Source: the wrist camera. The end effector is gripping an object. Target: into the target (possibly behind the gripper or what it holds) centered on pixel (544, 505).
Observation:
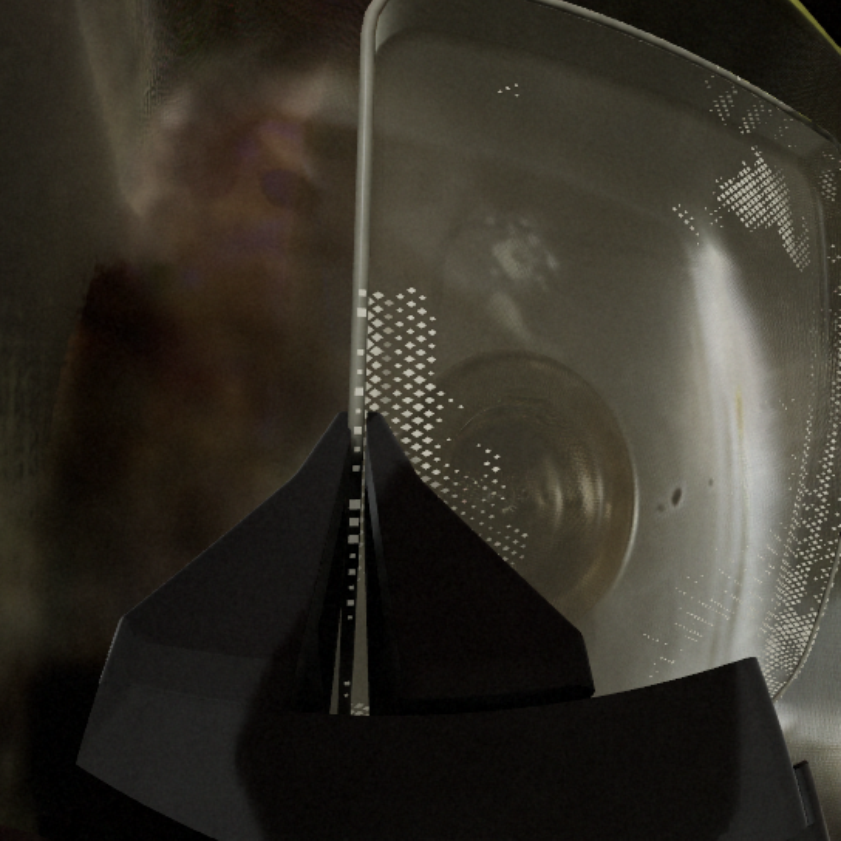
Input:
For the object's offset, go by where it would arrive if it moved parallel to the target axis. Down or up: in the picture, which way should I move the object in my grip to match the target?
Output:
down
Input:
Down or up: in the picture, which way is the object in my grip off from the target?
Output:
up
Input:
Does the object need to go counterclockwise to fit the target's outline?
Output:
No
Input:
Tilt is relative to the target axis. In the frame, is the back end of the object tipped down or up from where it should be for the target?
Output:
down
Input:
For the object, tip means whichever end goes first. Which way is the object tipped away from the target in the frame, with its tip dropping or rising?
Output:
rising
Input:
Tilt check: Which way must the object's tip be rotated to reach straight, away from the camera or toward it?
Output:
The tip must be rotated 5° toward the camera.
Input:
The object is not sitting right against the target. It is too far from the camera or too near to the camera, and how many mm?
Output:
Too far from the camera, by 21.3 mm.
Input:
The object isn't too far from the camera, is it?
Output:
Yes, it is.
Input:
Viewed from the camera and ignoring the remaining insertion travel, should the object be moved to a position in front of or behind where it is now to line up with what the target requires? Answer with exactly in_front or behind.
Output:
in_front
